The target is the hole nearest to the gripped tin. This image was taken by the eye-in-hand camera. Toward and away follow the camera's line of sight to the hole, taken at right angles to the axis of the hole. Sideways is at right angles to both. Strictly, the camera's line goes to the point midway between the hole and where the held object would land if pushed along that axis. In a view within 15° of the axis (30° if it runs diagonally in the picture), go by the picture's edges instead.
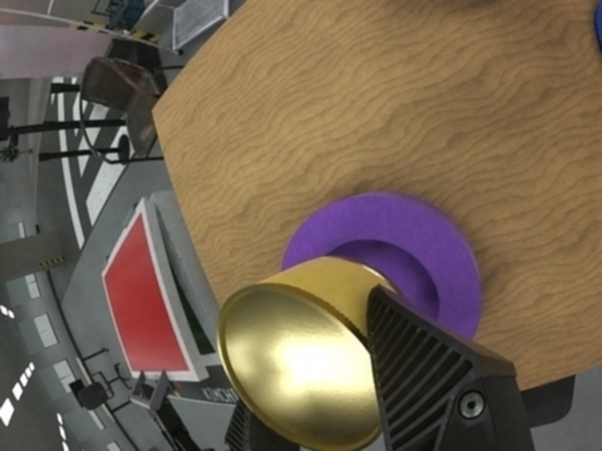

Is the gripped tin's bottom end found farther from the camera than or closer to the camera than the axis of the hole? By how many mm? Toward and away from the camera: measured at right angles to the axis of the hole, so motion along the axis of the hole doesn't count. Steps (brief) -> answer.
Leading end at [340, 333], hole at [370, 306]
Gap along the axis ≈ 34.5 mm
Pushed straight in, it lands at [365, 301]
Its miss has a component of 1.1 px closer to the camera
Scale that way ≈ 1.51 px/mm
Offset = 1.1 / 1.51 = 0.7 mm
=> 0.7 mm closer
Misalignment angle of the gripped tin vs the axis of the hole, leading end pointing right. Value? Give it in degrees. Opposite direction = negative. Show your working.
Leading end at [340, 333]
30 mm back along its center line: [302, 368]
If it were straight, that would be at [306, 372]
The difference has a component of 5.6 px left
At about 2.62 px/mm, that's 5.6 / 2.62 = 2.1 mm
Its back end leans asin(2.1 / 30) = 4° that way, so its leading end points right
=> 4
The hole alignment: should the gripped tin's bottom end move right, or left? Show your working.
Leading end at [340, 333], hole at [370, 306]
Gap along the axis ≈ 34.5 mm
Pushed straight in, it lands at [365, 301]
Its miss has a component of 6.5 px left
Scale that way ≈ 1.76 px/mm
Offset = 6.5 / 1.76 = 3.7 mm
=> Right
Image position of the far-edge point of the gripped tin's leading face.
[307, 373]
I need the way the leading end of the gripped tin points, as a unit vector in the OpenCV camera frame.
[0.57, -0.15, 0.81]
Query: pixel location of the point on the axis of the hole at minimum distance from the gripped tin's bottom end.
[345, 339]
